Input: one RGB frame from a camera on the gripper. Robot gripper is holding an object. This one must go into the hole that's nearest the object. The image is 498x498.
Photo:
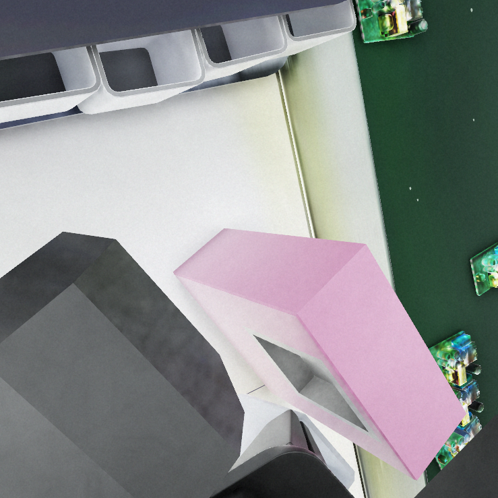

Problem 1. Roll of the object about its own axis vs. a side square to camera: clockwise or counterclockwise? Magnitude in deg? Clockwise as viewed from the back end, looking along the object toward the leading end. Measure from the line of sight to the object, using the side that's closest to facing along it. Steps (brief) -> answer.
Across its leading end, its midline runs from (270, 400) to (321, 457)
Square to the camera, that would run from (263, 400) to (330, 459)
So it's rolled about 31° clockwise
Answer: 31 deg clockwise
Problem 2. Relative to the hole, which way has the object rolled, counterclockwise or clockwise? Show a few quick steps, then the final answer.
Across its leading end, its midline runs from (270, 400) to (321, 457)
Matched to the hole, that would run from (273, 401) to (318, 456)
So it's rolled about 7° counterclockwise
Answer: Counterclockwise
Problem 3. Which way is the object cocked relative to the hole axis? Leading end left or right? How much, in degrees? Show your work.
Leading end at (296, 429)
10 mm back along its center line: (280, 450)
If it were straight, that would be at (279, 449)
The difference has a component of 1.2 px right
At about 2.63 px/mm, that's 1.2 / 2.63 = 0.5 mm
Its back end leans asin(0.5 / 10) = 3° that way, so its leading end points left
Answer: 3 deg left
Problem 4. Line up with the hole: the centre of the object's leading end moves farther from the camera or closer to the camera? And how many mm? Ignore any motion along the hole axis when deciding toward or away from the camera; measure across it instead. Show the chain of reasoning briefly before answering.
Leading end at (296, 429), hole at (307, 380)
Gap along the axis ≈ 14.8 mm
Pushed straight in, it lands at (321, 401)
Its miss has a component of 5.5 px farther from the camera
Scale that way ≈ 0.53 px/mm
Offset = 5.5 / 0.53 = 10.4 mm
Answer: 10.4 mm closer
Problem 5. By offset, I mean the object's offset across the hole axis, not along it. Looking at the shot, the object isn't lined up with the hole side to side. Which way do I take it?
Left
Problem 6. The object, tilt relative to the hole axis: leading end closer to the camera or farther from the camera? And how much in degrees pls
4 deg farther
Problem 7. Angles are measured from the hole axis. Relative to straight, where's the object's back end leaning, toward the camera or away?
It's leaning toward the camera.
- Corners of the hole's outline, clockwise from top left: (252, 334), (318, 364), (369, 432), (299, 393)
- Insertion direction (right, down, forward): [0.66, -0.65, 0.38]
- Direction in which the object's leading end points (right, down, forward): [0.61, -0.65, 0.45]
